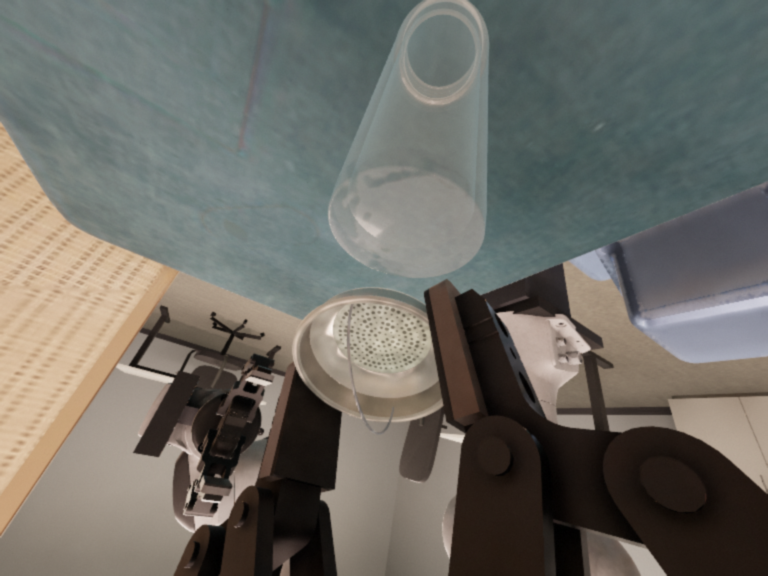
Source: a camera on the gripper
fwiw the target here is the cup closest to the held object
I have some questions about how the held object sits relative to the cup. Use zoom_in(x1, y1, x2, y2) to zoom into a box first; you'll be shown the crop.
zoom_in(230, 60, 620, 450)
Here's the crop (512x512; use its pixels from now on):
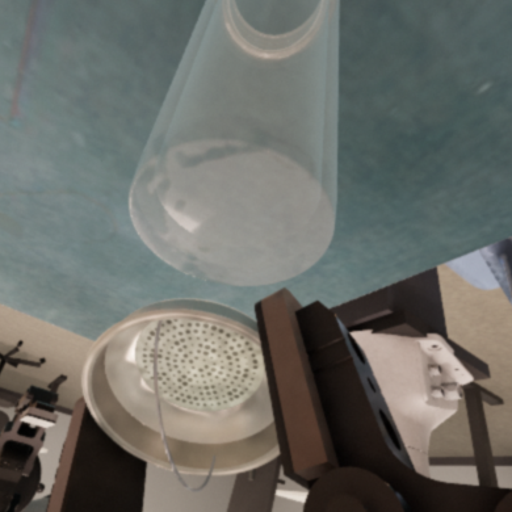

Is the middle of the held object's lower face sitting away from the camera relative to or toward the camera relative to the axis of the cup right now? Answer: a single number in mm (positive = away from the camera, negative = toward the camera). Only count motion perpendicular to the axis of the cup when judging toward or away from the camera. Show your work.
Leading end at [198, 363], cup at [227, 229]
Gap along the axis ≈ 46.6 mm
Pushed straight on, it lands at [226, 230]
Its miss has a component of 1.0 px away from the camera
Scale that way ≈ 2.06 px/mm
Offset = 1.0 / 2.06 = 0.5 mm
So: 0.5

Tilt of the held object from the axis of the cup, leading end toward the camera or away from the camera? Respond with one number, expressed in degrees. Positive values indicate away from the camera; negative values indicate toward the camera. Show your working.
If it were straight, the held object would be seen about 69° from end-on
It's seen about 41° from end-on
Its tail end leans 69 - 41 = 28° toward the camera, so its leading end points away from the camera
So: 28
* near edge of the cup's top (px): [245, 141]
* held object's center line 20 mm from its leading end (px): [184, 422]
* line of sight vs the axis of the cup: 49°
